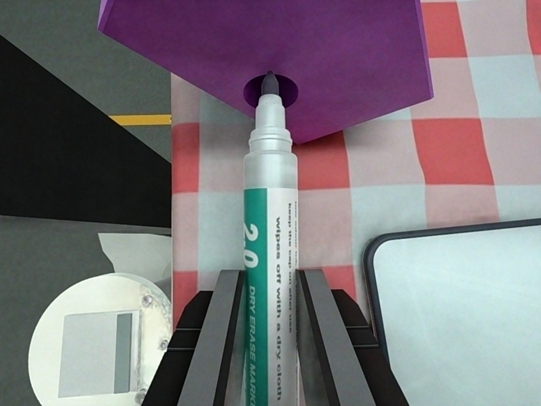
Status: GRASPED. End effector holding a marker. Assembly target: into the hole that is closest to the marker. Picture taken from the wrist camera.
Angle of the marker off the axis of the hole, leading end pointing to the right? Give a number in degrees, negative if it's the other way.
0

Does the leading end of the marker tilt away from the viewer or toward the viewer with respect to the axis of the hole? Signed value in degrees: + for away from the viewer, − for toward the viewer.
-8

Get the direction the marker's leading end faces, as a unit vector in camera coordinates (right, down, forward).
[0.00, -1.00, 0.01]

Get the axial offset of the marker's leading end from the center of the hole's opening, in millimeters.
1.5

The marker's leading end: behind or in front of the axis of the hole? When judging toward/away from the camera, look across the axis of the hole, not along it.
In front

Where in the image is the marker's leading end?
(270, 71)

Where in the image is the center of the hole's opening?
(270, 95)

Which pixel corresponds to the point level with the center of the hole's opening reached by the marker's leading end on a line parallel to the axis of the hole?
(270, 67)

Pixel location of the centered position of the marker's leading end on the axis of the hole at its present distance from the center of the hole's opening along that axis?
(270, 98)

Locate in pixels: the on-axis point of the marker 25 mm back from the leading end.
(270, 153)

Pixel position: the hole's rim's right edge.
(298, 94)

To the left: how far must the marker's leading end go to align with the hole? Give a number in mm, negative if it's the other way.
-0.1

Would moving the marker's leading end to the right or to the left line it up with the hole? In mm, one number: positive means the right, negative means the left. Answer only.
0.1

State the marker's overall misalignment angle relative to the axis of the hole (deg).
8
